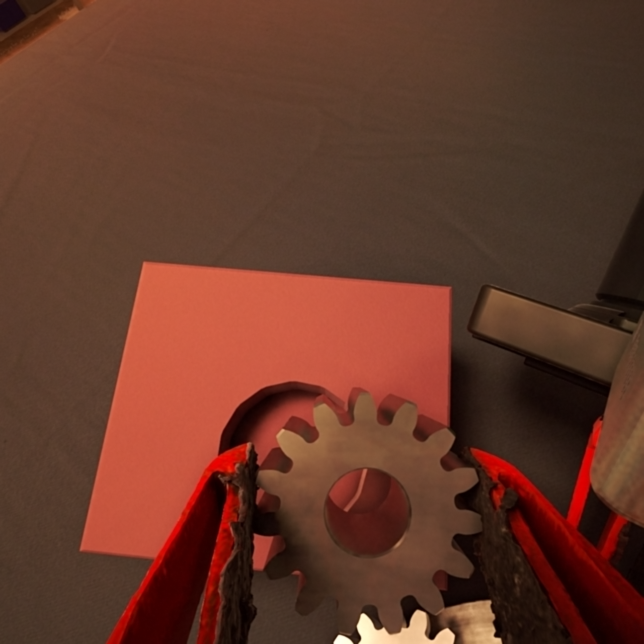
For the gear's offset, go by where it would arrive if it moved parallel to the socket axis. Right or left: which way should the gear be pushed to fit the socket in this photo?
It should be pushed to the left.
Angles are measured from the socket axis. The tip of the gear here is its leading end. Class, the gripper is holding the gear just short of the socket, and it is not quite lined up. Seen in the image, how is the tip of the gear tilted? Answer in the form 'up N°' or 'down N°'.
up 12°
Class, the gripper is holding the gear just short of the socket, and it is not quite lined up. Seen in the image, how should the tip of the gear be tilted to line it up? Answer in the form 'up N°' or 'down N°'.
down 12°
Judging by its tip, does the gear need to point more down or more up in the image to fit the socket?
down
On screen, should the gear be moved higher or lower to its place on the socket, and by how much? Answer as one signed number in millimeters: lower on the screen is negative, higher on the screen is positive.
+6 mm
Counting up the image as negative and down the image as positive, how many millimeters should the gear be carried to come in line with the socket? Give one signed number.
-6 mm
